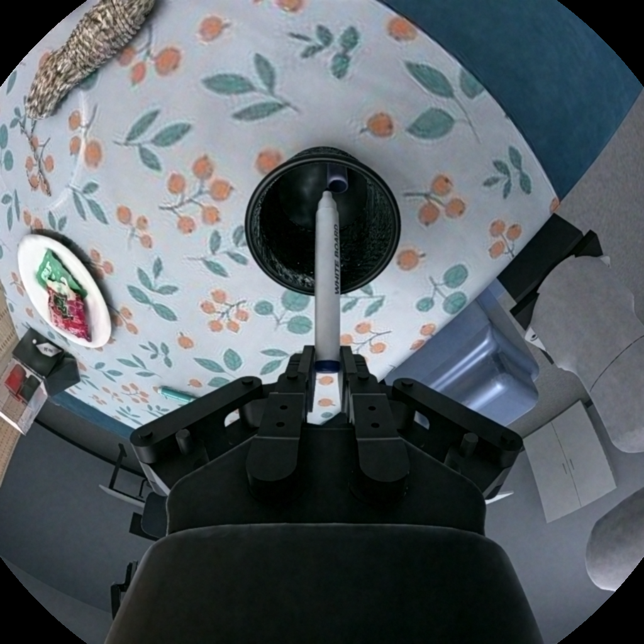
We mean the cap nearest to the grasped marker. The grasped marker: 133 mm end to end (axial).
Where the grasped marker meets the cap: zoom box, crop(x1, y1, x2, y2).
crop(280, 130, 380, 230)
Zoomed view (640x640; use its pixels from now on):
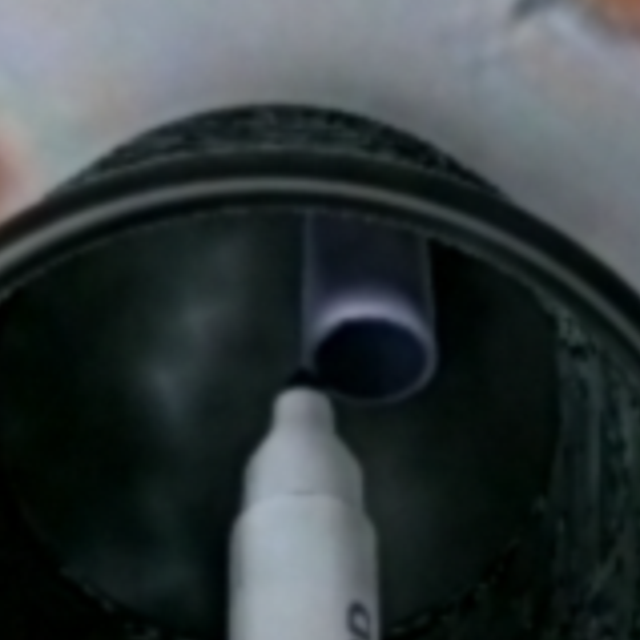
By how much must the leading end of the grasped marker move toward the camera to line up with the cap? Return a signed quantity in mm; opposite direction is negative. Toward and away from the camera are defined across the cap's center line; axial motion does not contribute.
-4.2
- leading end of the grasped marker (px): (302,372)
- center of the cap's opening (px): (370,361)
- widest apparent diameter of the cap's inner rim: 113 px
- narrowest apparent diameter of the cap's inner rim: 76 px
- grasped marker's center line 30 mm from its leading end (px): (303,565)
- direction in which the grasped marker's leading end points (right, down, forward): [0.01, -0.95, 0.31]
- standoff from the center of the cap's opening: 6.0 mm
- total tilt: 1°
